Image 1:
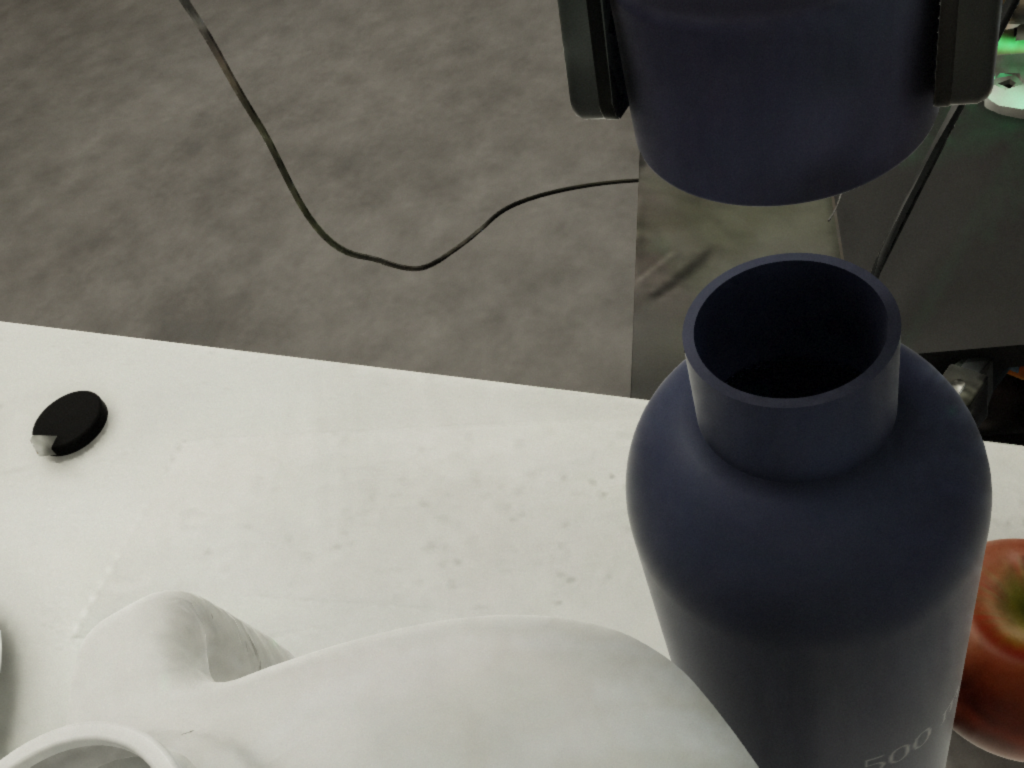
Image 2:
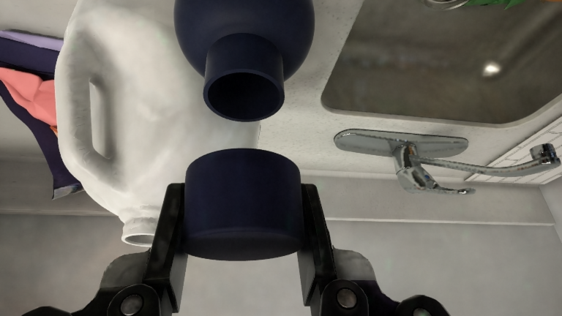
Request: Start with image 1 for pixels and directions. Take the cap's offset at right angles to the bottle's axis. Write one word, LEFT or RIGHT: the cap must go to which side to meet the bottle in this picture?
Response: LEFT
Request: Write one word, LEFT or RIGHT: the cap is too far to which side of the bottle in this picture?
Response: RIGHT
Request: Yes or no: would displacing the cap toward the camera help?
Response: Yes
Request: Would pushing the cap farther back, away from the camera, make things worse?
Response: Yes
